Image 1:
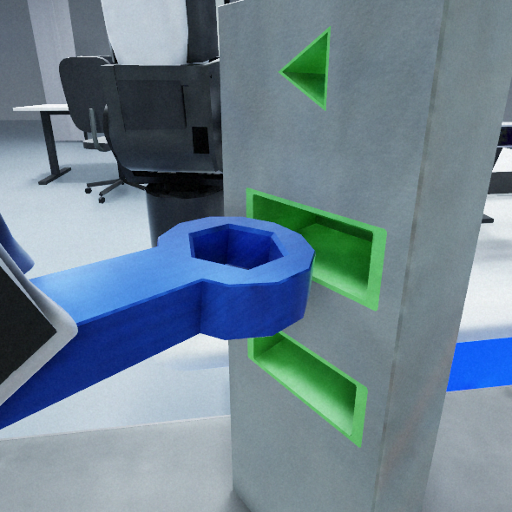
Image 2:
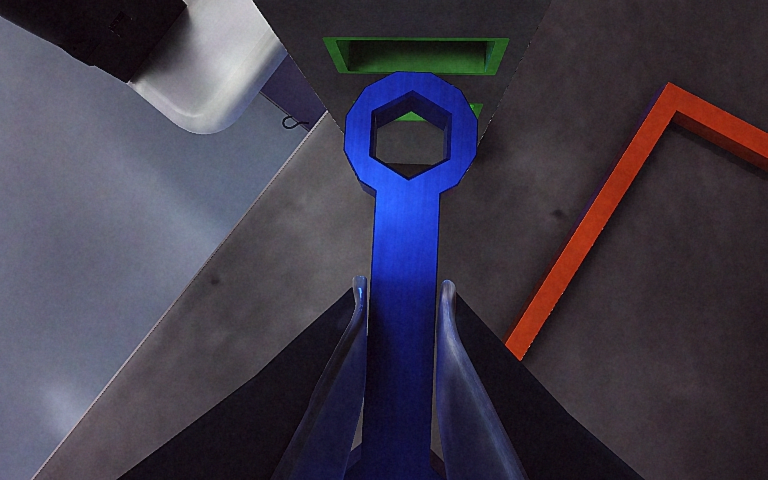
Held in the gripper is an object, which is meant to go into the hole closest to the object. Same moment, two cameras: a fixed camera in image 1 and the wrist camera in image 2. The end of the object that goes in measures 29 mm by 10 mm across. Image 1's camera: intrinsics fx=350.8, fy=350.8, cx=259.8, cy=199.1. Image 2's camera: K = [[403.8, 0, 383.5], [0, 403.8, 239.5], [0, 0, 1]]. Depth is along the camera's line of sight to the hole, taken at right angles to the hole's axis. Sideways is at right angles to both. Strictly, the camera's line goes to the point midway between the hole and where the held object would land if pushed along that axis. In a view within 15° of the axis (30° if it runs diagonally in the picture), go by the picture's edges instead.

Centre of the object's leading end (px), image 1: (285, 249)
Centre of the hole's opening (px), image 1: (302, 241)
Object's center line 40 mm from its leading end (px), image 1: (99, 315)
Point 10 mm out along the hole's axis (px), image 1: (272, 254)
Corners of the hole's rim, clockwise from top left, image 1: (252, 193), (373, 231), (366, 301), (253, 247)
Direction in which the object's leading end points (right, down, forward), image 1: [0.72, -0.14, 0.68]
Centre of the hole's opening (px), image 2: (414, 57)
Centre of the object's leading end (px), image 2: (412, 82)
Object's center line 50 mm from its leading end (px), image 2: (402, 298)
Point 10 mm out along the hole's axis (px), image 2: (412, 100)
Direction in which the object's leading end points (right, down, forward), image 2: [0.05, -0.99, 0.09]
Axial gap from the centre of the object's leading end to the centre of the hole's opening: 5.7 mm
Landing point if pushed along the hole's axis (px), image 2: (414, 58)
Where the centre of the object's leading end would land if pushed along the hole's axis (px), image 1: (302, 241)

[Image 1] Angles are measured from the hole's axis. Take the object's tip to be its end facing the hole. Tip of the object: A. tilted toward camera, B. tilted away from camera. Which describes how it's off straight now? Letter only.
B

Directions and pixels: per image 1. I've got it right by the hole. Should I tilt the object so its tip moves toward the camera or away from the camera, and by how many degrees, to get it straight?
Tip toward the camera, 3°

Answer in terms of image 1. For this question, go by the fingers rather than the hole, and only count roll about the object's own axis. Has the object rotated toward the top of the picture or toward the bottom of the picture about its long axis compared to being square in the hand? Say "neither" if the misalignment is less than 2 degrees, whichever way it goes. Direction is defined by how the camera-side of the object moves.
neither

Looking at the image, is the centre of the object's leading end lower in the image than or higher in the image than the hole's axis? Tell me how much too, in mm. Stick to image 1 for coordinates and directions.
Lower, 0.1 mm

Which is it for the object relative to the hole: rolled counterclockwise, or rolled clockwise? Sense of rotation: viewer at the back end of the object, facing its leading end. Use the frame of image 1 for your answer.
Clockwise

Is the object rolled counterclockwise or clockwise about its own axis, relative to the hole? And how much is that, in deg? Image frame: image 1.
Clockwise, 3 degrees

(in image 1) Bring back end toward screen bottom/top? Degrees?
Toward screen bottom, 3°
